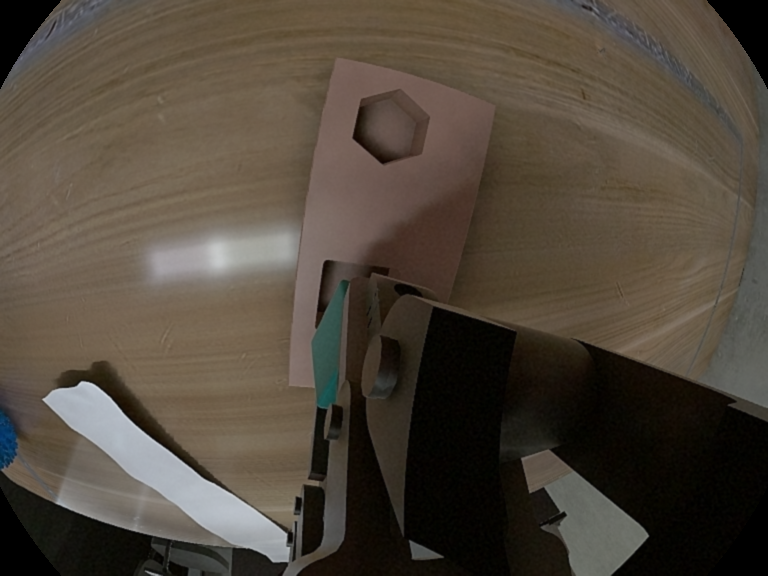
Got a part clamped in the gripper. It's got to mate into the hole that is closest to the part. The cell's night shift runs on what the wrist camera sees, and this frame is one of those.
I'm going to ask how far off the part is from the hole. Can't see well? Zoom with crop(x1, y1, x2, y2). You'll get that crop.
crop(300, 230, 490, 420)
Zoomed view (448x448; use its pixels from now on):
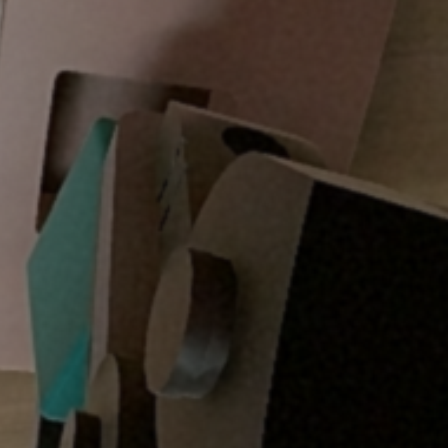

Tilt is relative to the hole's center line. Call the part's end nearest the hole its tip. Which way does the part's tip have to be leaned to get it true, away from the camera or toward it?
Away

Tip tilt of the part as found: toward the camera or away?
As found, the tip is tilted 12° toward the camera.

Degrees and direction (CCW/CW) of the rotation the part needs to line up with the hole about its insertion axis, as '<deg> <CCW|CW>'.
13 CCW

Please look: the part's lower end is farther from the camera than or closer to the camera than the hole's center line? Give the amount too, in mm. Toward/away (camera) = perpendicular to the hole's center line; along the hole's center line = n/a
0 mm

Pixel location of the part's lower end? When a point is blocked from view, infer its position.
[150, 216]

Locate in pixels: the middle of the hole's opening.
[134, 165]

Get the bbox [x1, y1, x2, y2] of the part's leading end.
[22, 108, 281, 299]

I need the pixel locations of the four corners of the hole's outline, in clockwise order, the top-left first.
[55, 68], [240, 93], [203, 249], [34, 235]

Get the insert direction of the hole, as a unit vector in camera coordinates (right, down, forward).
[-0.21, -0.38, 0.90]

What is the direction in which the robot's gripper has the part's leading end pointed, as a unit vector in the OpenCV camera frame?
[-0.24, -0.55, 0.80]

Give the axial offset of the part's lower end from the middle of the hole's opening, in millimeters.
16 mm

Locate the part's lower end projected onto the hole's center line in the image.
[149, 215]

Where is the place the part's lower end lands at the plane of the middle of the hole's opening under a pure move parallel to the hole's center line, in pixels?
[134, 166]
